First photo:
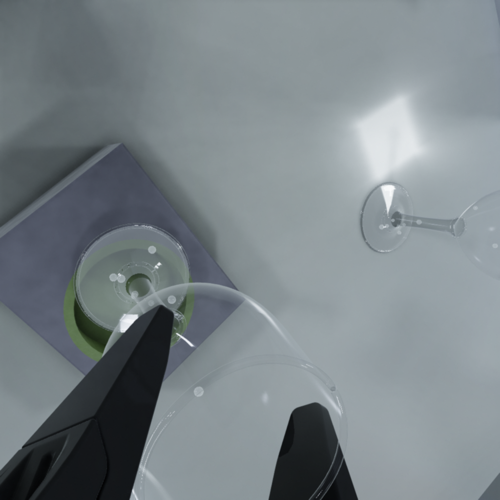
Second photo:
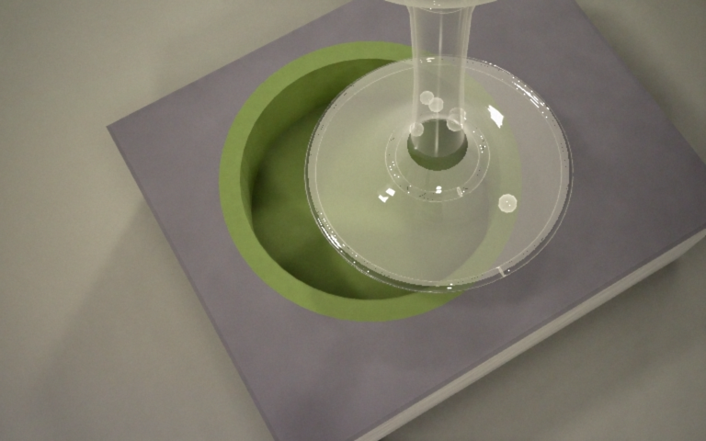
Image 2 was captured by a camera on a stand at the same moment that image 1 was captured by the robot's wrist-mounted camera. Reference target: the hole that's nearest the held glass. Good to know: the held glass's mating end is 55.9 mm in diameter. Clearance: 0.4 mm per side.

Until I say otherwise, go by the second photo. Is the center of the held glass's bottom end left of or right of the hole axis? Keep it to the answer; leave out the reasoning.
Right

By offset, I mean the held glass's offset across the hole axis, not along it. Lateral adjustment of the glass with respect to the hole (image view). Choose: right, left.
Left

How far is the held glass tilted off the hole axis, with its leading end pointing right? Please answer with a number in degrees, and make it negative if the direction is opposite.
5

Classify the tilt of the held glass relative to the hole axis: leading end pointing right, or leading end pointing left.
Right

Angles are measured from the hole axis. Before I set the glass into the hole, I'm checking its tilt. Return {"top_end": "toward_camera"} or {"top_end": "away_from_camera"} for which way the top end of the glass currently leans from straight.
{"top_end": "away_from_camera"}

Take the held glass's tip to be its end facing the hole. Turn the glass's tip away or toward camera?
away
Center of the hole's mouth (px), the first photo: [133, 303]
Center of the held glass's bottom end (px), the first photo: [133, 278]
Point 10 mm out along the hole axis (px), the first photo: [138, 309]
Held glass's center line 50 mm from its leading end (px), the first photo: [159, 316]
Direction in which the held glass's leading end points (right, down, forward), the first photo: [-0.42, -0.25, 0.87]
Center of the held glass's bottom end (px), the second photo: [437, 169]
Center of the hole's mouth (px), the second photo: [369, 173]
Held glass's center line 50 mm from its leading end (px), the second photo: [438, 23]
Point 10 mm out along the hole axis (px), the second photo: [370, 154]
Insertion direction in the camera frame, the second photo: [0.02, 0.33, 0.94]
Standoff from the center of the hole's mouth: 4.7 mm
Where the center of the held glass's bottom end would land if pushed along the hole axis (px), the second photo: [436, 178]
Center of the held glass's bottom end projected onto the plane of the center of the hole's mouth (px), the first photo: [131, 276]

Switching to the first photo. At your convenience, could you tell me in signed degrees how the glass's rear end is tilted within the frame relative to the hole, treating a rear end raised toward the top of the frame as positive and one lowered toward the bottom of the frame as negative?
-5°

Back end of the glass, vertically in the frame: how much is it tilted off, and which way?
5°, down
